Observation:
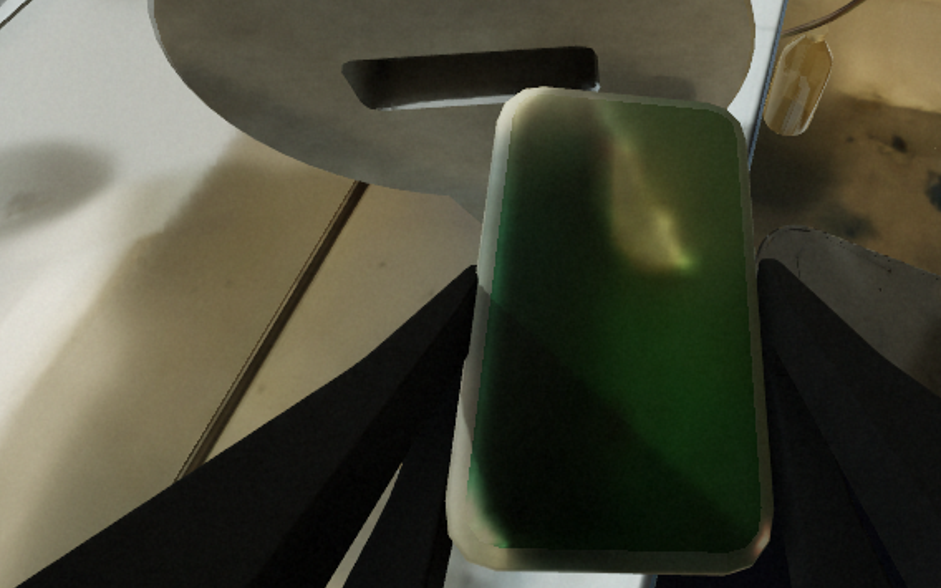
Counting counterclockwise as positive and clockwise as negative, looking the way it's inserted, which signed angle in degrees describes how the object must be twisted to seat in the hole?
9.6°
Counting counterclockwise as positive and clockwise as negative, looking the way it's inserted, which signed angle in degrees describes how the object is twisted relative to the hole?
-9.6°
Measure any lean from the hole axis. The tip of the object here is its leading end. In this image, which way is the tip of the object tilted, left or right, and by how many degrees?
Right, 4.9 degrees
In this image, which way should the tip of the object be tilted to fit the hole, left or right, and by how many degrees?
Left, 4.9 degrees
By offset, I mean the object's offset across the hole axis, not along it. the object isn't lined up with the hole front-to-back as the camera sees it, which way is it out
forward, toward the camera
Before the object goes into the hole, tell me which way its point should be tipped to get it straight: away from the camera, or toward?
Away
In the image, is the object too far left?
No
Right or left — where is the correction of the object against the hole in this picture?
Left
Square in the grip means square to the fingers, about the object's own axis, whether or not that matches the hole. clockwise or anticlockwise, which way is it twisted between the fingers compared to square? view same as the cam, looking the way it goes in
clockwise
